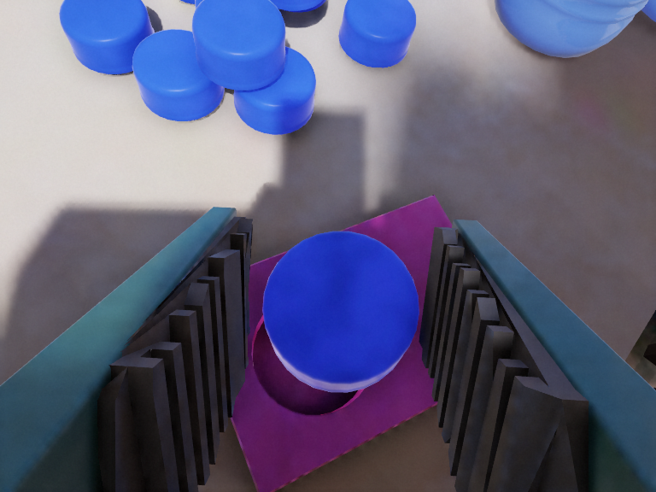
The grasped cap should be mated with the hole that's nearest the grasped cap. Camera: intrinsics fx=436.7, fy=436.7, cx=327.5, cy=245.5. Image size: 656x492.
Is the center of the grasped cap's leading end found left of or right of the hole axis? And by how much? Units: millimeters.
2.3 mm right
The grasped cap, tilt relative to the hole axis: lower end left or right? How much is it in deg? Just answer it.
7 degrees right
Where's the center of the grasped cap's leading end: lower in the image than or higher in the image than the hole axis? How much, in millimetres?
2.2 mm higher
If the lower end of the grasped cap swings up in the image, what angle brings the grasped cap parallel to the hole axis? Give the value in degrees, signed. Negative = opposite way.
+1
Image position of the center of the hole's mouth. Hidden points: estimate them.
(314, 348)
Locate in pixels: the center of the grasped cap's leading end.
(339, 318)
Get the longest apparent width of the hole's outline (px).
127
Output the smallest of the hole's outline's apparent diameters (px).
123
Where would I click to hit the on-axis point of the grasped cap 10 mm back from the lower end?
(340, 305)
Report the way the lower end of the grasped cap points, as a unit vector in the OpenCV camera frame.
[0.00, 0.39, 0.92]
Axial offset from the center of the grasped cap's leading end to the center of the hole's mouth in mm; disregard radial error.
Hard to tell when looking along the axis: about 19 to 32 mm. A side view would settle it.
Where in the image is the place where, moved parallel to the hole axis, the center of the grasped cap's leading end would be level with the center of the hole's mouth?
(323, 340)
